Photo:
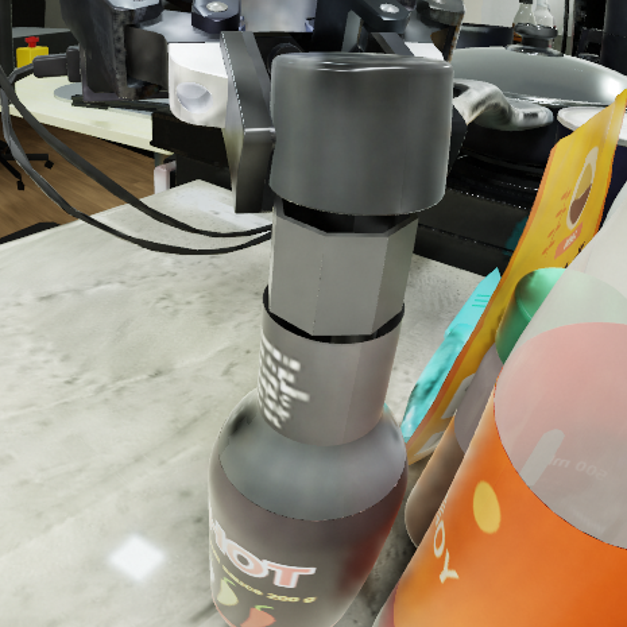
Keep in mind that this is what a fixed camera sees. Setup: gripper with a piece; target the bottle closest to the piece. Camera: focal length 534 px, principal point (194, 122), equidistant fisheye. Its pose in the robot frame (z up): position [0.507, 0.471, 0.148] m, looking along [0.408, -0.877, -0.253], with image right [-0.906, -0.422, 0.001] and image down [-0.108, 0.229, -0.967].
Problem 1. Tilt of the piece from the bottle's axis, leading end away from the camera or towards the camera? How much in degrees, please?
3° towards
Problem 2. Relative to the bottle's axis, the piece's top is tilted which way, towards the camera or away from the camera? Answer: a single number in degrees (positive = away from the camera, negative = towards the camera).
3
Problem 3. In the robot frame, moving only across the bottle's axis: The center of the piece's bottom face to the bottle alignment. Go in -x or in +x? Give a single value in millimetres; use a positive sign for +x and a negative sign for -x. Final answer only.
2
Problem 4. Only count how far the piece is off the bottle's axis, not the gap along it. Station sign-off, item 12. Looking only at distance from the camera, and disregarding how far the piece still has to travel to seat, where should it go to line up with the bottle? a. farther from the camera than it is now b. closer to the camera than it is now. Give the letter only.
b
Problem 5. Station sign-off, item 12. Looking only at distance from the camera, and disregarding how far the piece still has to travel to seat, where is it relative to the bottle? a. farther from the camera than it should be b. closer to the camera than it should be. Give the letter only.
a
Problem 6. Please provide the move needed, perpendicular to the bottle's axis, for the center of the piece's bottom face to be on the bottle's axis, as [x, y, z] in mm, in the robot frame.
[1.7, 1.8, 0.0]
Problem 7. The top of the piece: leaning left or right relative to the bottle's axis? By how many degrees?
2° left
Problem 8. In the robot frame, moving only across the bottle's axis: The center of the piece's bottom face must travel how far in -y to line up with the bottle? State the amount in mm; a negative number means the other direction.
-2
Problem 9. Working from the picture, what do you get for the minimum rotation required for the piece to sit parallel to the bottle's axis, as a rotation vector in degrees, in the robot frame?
[-3, -2, 0]
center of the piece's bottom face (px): (356, 186)
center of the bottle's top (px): (344, 205)
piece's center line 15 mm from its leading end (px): (361, 108)
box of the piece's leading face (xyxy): [269, 163, 443, 218]
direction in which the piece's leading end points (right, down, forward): [0.01, 0.98, 0.19]
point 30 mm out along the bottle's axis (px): (356, 45)
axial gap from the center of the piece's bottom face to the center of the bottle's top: 3 mm
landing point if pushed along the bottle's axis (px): (354, 203)
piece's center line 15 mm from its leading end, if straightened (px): (363, 109)
